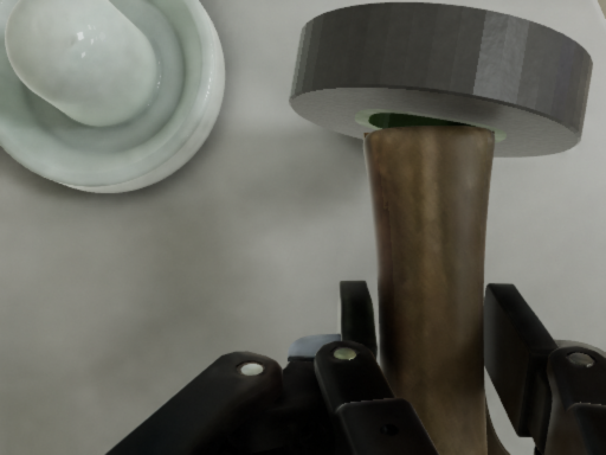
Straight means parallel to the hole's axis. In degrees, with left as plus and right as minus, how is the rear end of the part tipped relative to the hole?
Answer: -10.6°
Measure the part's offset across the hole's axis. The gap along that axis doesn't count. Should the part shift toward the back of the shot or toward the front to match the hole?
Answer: Toward the back
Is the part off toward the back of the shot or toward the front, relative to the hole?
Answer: Toward the front
